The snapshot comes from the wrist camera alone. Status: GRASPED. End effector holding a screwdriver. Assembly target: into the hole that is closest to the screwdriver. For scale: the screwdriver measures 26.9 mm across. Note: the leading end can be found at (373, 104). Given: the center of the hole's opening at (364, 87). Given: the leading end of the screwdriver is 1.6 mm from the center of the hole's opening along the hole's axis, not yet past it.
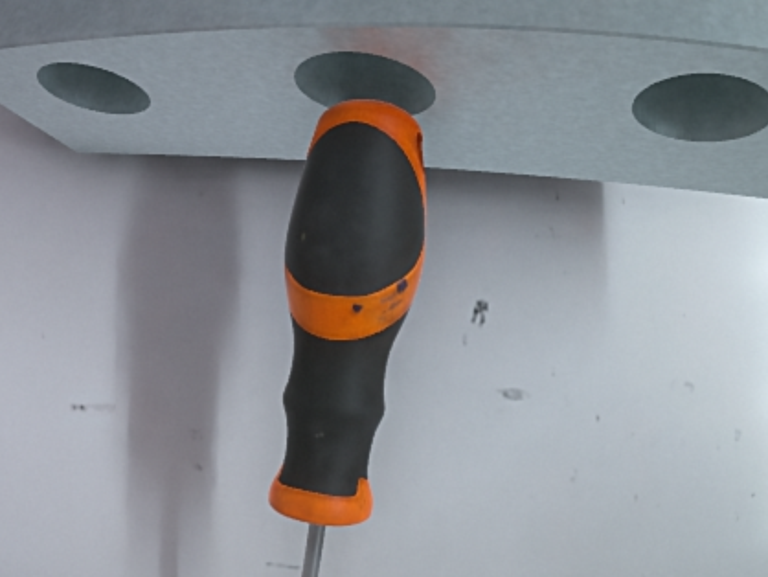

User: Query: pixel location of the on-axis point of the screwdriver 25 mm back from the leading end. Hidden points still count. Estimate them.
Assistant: (357, 229)

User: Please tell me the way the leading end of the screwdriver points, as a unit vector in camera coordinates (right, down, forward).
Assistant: [0.14, -0.99, 0.05]

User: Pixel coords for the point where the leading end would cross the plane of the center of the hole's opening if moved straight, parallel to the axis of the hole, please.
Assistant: (374, 97)

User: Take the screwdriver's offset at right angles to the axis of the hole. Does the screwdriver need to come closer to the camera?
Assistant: Yes.

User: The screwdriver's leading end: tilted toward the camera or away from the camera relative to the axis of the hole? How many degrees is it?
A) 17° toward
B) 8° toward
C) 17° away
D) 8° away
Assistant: B

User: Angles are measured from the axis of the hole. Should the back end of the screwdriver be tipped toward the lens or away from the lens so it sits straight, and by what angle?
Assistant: Toward the lens, 8°

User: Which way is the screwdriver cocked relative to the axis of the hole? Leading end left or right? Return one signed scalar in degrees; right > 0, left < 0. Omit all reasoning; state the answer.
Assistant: -2

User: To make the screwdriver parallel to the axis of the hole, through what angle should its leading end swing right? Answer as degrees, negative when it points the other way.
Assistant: +2
